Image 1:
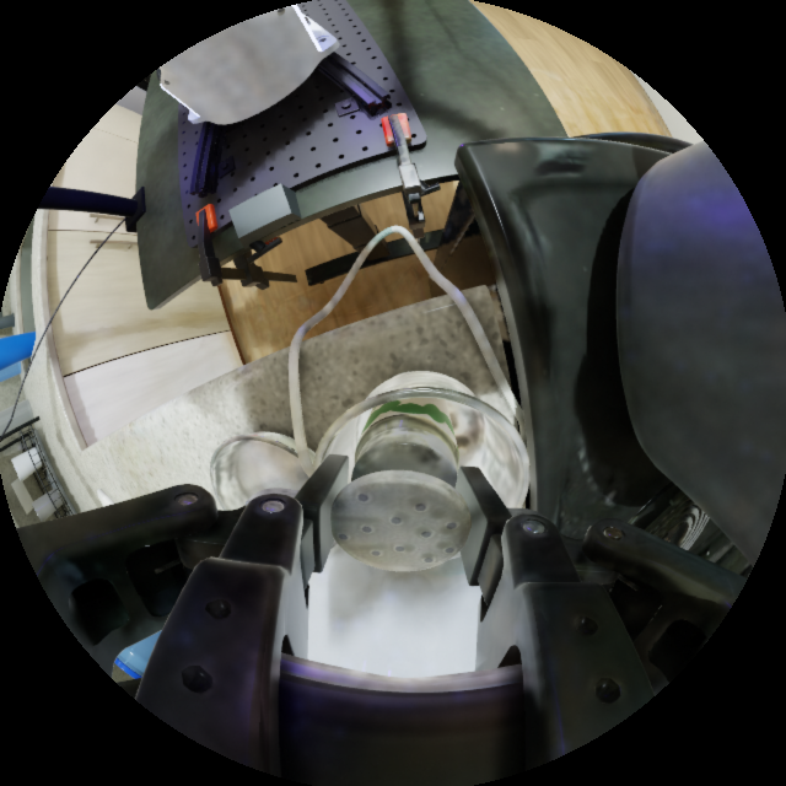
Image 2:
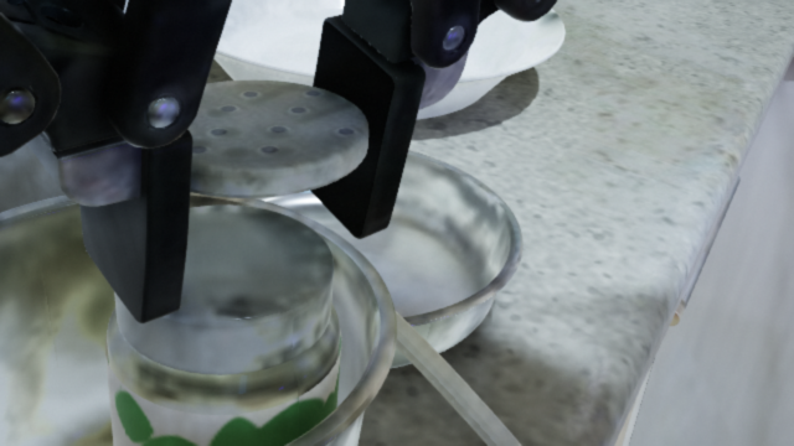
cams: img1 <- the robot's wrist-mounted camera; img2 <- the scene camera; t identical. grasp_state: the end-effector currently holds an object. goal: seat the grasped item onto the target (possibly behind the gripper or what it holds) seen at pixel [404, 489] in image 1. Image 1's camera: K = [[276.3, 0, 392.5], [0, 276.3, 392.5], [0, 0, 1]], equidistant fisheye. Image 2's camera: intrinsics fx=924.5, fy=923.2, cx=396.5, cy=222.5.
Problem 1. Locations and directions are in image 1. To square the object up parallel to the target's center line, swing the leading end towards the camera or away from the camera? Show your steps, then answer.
Leading end at (400, 522)
10 mm back along its center line: (398, 549)
If it were straight, that would be at (397, 548)
The difference has a component of 1.0 px away from the camera
At about 2.39 px/mm, that's 1.0 / 2.39 = 0.4 mm
Its back end leans asin(0.4 / 10) = 2° that way, so its leading end points towards the camera
=> Away
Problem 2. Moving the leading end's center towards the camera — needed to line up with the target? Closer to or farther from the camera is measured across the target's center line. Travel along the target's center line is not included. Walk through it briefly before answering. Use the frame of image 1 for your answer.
Image 1: leading end at (400, 522), target at (404, 489)
Image 2: leading end at (252, 146), target at (225, 255)
Let g be the gap along the axis, d the offset away from image 1's camera, and s the offset to the right in image 1
s ≈ -0.2 mm
In image 1 it looks 9.6 mm out along the axis: 0.61 g + 0.79 d = 9.6
In image 2 it looks 18.3 mm out along the axis: 0.84 g + 0.45 d - 0.29 s = 18.3
Solving: g = 25.9 mm, d = -7.9 mm
=> No
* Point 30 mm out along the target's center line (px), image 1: (397, 550)
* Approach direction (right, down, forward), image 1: [0.09, -0.30, 0.95]
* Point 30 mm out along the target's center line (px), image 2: (225, 108)
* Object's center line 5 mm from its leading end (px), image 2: (252, 119)
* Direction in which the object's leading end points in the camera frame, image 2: [-0.05, 0.87, 0.49]
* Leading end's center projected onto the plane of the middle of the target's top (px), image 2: (250, 274)
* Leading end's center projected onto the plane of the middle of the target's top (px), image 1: (405, 472)
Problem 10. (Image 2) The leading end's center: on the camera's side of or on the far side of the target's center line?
Camera's side
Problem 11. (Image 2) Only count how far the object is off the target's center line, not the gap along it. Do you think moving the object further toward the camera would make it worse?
Yes
